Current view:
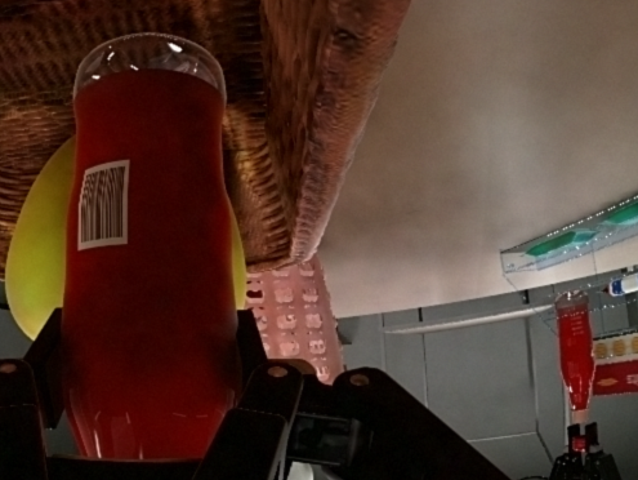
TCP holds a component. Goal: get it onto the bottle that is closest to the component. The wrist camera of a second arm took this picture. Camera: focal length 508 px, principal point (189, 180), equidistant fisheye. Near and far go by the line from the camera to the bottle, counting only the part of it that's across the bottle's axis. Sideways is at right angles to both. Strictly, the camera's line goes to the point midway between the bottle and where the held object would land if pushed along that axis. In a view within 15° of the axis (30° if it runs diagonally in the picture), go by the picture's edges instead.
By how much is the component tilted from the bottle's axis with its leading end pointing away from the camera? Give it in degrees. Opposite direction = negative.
3
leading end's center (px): (582, 436)
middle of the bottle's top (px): (580, 421)
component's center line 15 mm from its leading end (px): (582, 446)
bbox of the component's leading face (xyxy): [573, 434, 591, 438]
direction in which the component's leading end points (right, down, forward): [0.02, -0.92, 0.38]
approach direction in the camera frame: [-0.02, -0.94, 0.35]
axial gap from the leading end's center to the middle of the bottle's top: 23.0 mm
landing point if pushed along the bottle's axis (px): (582, 420)
